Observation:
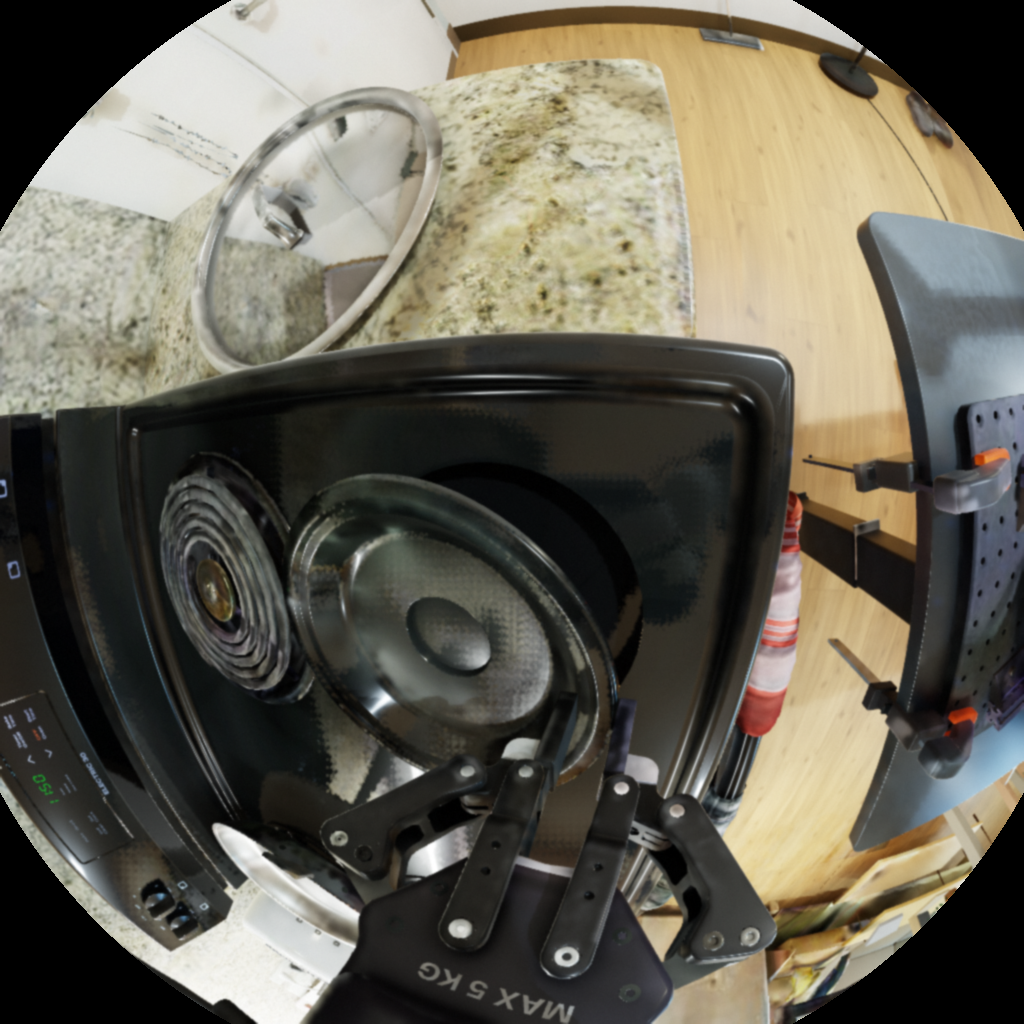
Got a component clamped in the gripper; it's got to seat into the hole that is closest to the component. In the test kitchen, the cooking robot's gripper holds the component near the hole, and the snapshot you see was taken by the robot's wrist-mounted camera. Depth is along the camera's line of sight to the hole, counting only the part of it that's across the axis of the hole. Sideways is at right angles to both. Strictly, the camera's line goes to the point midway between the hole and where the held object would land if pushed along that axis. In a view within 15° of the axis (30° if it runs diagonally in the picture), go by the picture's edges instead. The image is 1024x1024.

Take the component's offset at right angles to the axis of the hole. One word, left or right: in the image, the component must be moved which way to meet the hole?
right

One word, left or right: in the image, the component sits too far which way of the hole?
left

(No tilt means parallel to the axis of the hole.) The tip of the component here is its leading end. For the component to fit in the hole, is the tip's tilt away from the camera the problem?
No

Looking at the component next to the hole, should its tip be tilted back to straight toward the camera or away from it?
Its tip should be tilted back away from the camera.

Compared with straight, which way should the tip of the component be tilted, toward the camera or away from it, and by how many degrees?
Away from the camera, 10°

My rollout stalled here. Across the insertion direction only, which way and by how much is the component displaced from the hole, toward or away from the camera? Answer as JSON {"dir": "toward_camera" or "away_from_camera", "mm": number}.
{"dir": "away_from_camera", "mm": 12.2}

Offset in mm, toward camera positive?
-12.2 mm
